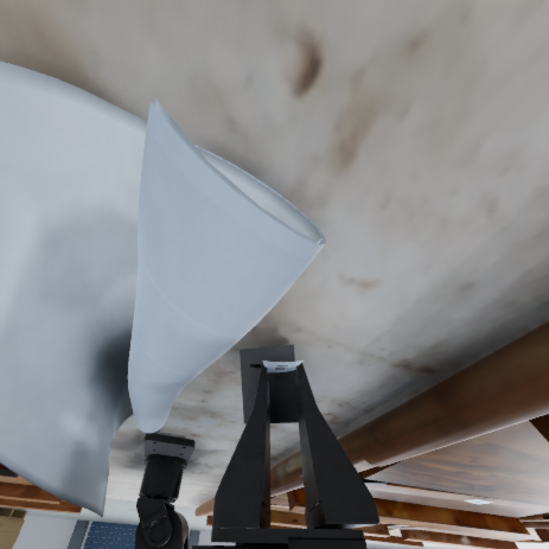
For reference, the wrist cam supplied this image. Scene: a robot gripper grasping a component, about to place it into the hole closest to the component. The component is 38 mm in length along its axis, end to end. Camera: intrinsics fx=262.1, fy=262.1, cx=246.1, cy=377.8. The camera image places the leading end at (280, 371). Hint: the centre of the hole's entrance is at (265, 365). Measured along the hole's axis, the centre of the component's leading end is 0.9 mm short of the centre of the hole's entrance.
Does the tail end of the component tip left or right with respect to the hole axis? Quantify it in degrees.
8° right

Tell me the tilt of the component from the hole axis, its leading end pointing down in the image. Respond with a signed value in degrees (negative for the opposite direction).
5

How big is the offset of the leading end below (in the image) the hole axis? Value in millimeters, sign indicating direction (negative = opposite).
4
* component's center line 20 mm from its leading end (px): (282, 367)
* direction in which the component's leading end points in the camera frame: [0.08, 0.10, 0.99]
